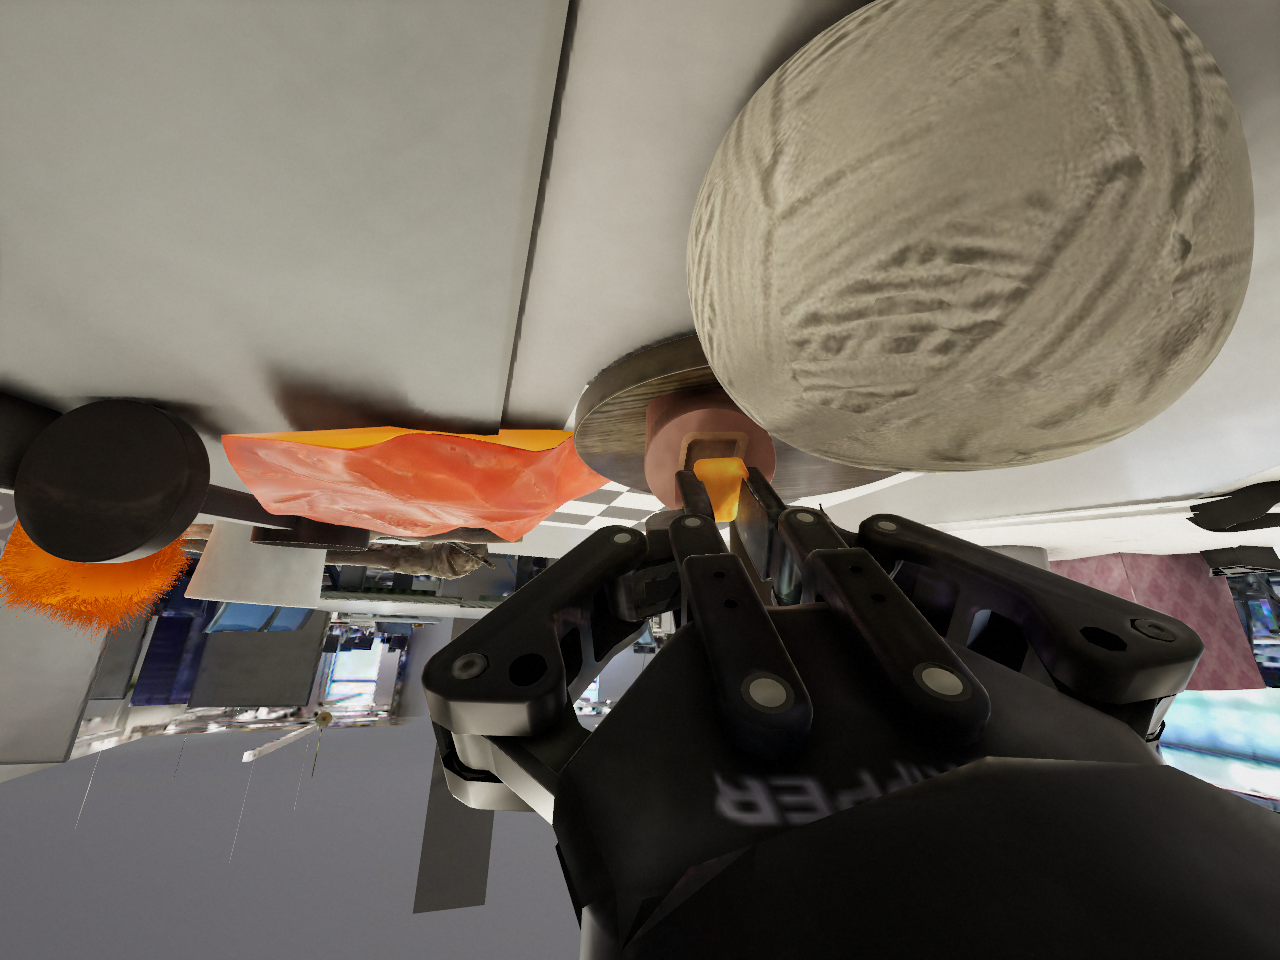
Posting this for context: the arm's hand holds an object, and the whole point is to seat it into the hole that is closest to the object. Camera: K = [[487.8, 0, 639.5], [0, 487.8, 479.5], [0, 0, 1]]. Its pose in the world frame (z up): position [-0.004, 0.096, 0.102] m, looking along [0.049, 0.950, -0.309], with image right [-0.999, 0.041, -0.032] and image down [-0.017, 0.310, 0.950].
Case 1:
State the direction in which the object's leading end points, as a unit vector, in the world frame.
[0.09, 0.57, -0.82]
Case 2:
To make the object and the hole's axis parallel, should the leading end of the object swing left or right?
Right
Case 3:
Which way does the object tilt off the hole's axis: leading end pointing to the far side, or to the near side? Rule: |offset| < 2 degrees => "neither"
Near side
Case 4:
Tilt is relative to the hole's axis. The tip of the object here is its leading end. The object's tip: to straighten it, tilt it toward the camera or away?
Away, by 5°.
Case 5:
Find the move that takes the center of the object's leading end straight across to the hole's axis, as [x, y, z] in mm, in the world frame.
[0.5, 0.4, 0.3]
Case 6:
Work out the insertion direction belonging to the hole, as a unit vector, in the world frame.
[0.01, 0.63, -0.77]
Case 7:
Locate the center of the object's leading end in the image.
(713, 480)
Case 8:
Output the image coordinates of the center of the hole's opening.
(709, 467)
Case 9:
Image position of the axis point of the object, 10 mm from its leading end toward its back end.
(718, 498)
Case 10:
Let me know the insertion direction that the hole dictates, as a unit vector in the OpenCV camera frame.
[0.04, -0.54, 0.84]
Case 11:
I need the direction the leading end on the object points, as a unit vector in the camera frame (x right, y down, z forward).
[-0.04, -0.60, 0.80]
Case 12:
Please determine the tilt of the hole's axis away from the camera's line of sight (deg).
32 degrees
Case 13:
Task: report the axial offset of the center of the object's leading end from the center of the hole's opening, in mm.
9.2 mm
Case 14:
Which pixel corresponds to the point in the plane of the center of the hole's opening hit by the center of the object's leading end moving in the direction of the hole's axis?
(711, 466)
